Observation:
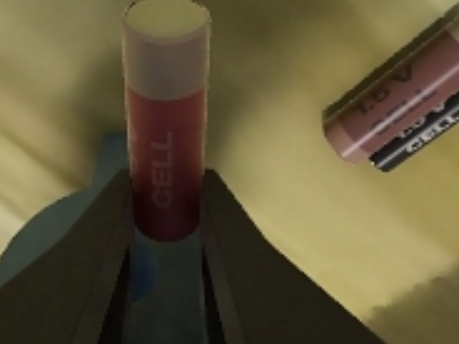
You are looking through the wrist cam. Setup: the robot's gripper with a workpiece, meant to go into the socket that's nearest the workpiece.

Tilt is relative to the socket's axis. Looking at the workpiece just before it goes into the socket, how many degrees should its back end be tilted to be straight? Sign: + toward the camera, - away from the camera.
-6°

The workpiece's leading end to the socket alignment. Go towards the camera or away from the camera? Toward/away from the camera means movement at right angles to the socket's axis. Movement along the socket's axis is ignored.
Towards
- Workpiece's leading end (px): (167, 217)
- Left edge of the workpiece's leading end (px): (133, 219)
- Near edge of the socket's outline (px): (119, 306)
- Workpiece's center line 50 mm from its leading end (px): (165, 17)
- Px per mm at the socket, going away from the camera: 3.9
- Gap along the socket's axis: 13.4 mm
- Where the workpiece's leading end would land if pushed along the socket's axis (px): (167, 262)
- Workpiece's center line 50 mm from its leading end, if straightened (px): (165, 1)
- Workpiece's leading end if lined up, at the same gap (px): (116, 225)
